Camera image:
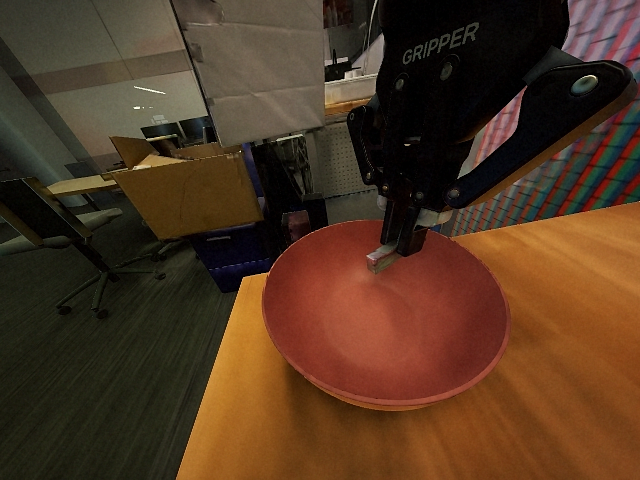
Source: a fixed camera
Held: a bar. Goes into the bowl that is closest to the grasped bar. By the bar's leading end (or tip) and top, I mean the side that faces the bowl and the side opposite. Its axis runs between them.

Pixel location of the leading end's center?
(397, 254)
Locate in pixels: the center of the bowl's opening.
(366, 269)
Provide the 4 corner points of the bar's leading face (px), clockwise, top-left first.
(367, 269), (416, 236), (426, 240), (376, 275)
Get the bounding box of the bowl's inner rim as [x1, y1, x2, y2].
[264, 220, 506, 398]
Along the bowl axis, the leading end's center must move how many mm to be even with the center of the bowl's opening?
6.9 mm
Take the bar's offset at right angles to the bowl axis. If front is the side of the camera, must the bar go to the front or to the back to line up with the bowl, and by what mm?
To the front, 13.6 mm.
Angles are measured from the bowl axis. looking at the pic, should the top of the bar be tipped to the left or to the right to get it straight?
right
